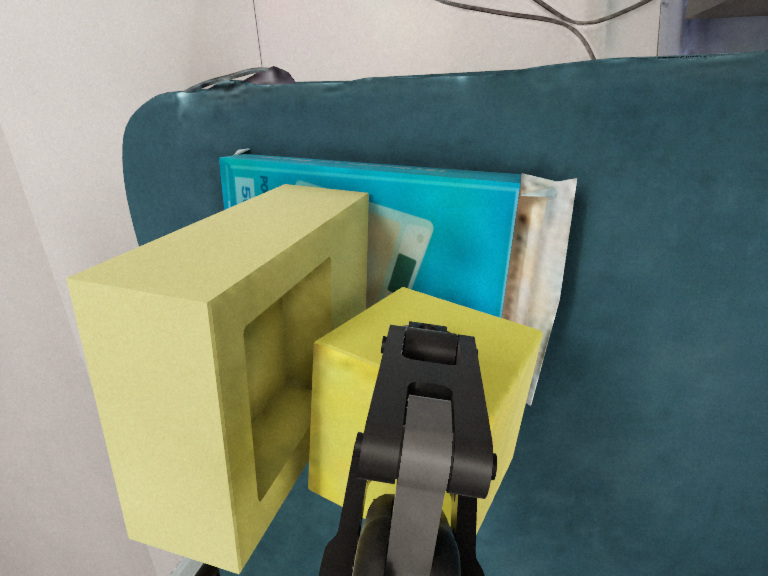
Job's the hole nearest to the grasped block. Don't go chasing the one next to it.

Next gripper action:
Swing the grasped block's tail end 10 degrees toward the top of the picture and 9 degrees further from the camera, pivoting on its leading end. Move the grasped block 31.6 mm nearer to the camera. Then slide it straight in.
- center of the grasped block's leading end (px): (355, 380)
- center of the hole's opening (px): (297, 368)
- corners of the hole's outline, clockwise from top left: (242, 328), (331, 254), (332, 393), (258, 504)
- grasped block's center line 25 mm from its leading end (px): (404, 400)
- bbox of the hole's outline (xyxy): [242, 254, 332, 504]
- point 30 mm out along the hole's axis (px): (368, 383)
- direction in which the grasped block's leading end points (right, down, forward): [-0.87, -0.27, 0.42]
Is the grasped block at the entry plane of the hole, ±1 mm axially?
no
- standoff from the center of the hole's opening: 15.7 mm
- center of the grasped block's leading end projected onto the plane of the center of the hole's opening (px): (323, 373)
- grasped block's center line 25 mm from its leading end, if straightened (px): (408, 391)
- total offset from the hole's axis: 31.6 mm
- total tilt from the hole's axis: 13 degrees
